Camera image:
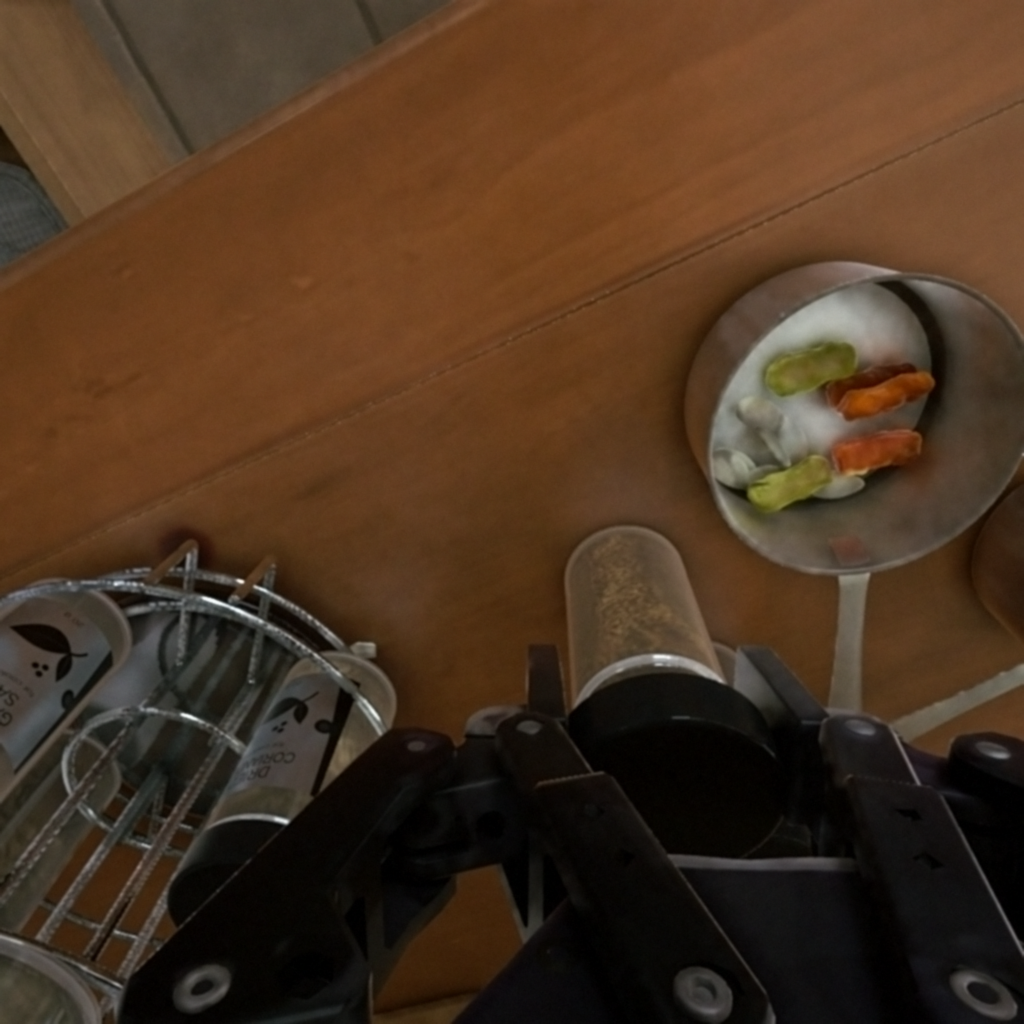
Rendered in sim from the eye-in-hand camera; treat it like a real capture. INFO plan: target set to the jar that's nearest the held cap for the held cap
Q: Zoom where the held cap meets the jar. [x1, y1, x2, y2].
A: [340, 390, 880, 930]
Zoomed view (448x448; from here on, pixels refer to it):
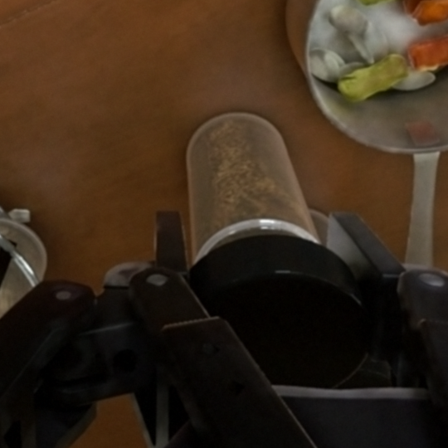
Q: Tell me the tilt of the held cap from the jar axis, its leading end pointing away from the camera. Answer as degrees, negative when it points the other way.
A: -2
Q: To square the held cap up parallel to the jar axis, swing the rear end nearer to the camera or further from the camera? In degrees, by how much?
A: Nearer, 2 degrees
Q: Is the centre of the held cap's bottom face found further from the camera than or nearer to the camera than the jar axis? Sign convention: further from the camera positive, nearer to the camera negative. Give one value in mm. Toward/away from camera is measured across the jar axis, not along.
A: -23.2
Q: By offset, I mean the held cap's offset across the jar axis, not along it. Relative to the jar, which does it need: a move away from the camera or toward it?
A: away
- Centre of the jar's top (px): (260, 278)
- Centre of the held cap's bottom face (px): (266, 302)
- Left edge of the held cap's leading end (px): (179, 314)
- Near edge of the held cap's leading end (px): (252, 234)
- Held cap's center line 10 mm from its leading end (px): (272, 335)
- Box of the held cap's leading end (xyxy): [177, 233, 357, 361]
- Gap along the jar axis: 33.3 mm
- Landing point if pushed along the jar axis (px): (249, 220)
